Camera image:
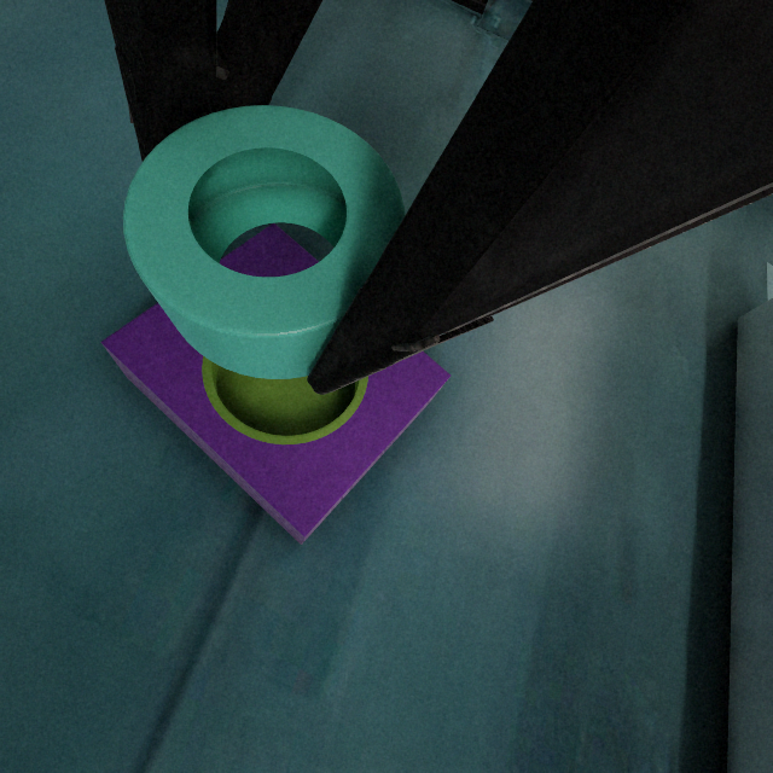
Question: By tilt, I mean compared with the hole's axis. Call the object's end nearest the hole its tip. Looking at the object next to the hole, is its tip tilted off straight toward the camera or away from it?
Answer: Its tip is tilted off away from the camera.
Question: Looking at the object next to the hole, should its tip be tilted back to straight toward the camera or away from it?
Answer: Its tip should be tilted back toward the camera.
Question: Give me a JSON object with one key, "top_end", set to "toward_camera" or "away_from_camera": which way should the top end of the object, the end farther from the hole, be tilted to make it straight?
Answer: {"top_end": "away_from_camera"}
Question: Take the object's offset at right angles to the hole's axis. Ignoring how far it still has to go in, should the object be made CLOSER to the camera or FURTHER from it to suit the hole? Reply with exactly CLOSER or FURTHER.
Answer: FURTHER
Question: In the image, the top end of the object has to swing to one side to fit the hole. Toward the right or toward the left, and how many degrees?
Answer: Toward the right, 6°
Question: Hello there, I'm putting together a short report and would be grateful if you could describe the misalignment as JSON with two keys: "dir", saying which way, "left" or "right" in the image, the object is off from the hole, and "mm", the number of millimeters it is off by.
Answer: {"dir": "left", "mm": 1.9}
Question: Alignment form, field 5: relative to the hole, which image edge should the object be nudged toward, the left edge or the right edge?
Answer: Right edge
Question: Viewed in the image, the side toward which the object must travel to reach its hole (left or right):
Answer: Right
